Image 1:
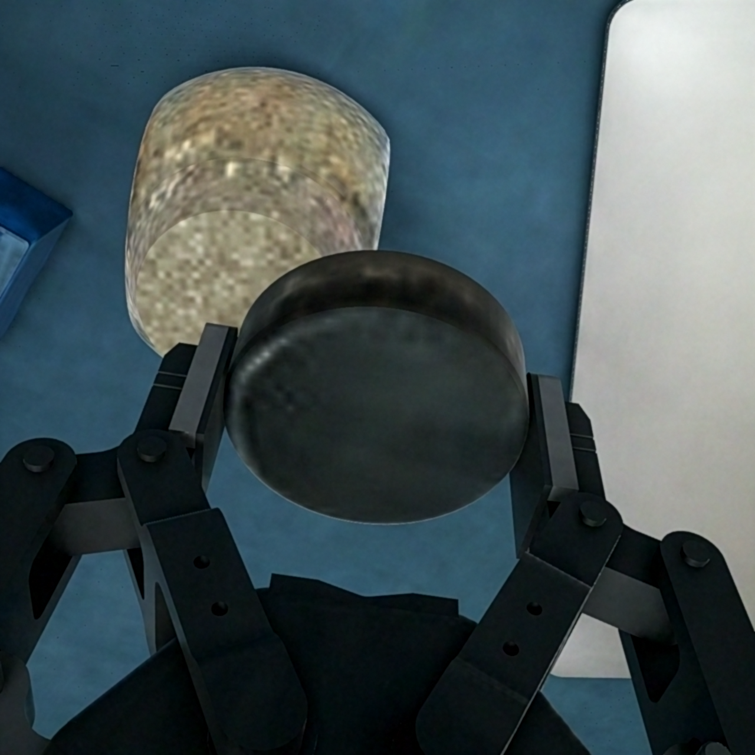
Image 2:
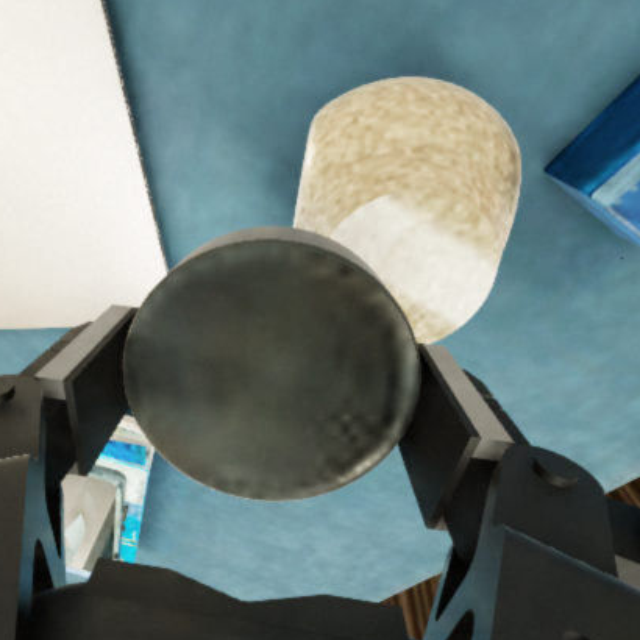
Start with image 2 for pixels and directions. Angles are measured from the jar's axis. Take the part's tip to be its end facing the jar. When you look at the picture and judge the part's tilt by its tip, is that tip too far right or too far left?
The tip is too far left.
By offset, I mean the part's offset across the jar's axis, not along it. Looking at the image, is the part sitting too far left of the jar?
Yes
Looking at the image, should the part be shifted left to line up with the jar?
No
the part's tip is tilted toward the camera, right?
no
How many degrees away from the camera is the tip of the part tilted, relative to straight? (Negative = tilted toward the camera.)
9°
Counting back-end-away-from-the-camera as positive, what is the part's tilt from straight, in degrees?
-9 degrees
